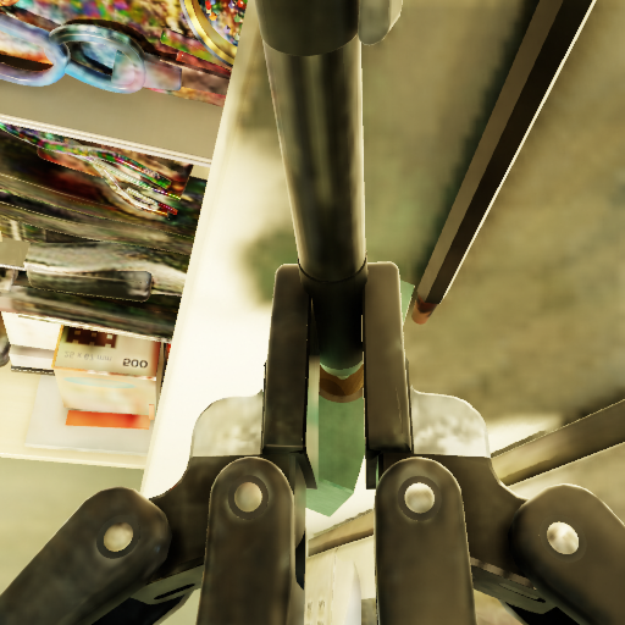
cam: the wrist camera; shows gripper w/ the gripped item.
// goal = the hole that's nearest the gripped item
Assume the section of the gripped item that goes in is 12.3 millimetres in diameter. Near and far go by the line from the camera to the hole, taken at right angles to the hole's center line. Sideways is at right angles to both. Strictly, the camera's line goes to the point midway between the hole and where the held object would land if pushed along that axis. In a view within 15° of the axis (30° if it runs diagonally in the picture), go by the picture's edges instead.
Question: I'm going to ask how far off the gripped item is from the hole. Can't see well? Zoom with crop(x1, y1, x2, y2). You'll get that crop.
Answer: crop(260, 220, 490, 450)
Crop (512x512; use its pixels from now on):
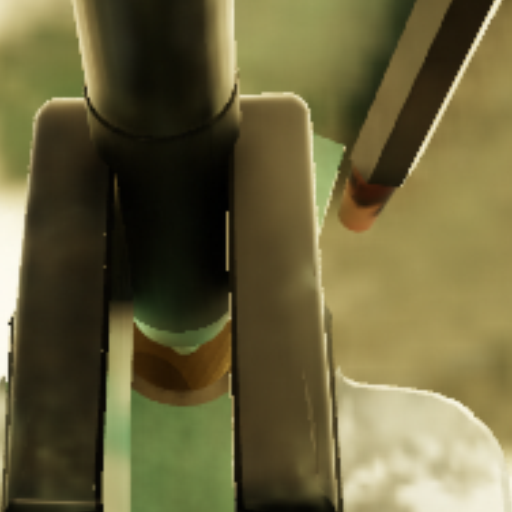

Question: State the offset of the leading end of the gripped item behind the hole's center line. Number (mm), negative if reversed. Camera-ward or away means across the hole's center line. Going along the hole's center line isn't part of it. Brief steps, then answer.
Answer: Leading end at (185, 344), hole at (176, 333)
Gap along the axis ≈ 2.7 mm
Pushed straight in, it lands at (180, 354)
Its miss has a component of 17.2 px toward the viewer
Scale that way ≈ 8.34 px/mm
Offset = 17.2 / 8.34 = 2.1 mm
Answer: -2.1

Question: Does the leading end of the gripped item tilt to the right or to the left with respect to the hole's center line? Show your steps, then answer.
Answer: Leading end at (185, 344)
30 mm back along its center line: (170, 180)
If it were straight, that would be at (262, 206)
The difference has a component of 93.0 px to the left
At about 11.64 px/mm, that's 93.0 / 11.64 = 8.0 mm
Its back end leans asin(8.0 / 30) = 15° that way, so its leading end points to the right
Answer: right

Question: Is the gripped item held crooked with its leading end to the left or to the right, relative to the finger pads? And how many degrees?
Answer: 1° right

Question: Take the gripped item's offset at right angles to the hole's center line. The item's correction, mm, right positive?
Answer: -1.4 mm

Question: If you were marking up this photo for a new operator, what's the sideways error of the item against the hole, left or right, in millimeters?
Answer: Right, 1.4 mm
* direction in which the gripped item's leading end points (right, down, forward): [0.09, 0.56, 0.82]
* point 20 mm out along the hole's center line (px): (221, 247)
